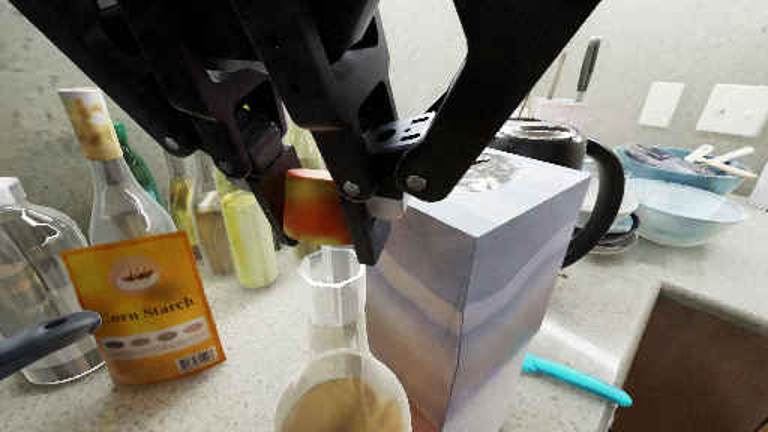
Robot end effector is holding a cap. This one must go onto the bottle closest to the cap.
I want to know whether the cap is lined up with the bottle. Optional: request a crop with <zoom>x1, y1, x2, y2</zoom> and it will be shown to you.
<zoom>210, 170, 410, 370</zoom>
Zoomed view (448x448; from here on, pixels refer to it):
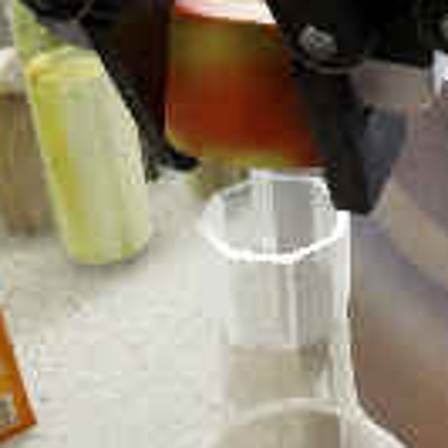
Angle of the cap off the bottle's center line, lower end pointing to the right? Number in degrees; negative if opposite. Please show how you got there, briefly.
Lower end at [258, 143]
20 mm back along its center line: [269, 27]
If it were straight, that would be at [250, 34]
The difference has a component of 19.8 px to the right
At about 6.28 px/mm, that's 19.8 / 6.28 = 3.2 mm
Its rear end leans asin(3.2 / 20) = 9° that way, so its lower end points to the left
Answer: -9
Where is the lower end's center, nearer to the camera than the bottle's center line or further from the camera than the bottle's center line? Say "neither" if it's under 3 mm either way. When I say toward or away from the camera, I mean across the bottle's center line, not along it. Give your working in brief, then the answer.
Lower end at [258, 143], bottle at [276, 214]
Gap along the axis ≈ 9.5 mm
Pushed straight on, it lands at [261, 189]
Its miss has a component of 26.2 px further from the camera
Scale that way ≈ 3.31 px/mm
Offset = 26.2 / 3.31 = 7.9 mm
Answer: further
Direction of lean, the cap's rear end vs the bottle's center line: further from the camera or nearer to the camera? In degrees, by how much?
further, 14°
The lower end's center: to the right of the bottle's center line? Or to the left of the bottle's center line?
left
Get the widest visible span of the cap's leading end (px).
182 px
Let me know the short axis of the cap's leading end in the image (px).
51 px
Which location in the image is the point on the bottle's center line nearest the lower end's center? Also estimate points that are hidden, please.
[273, 166]
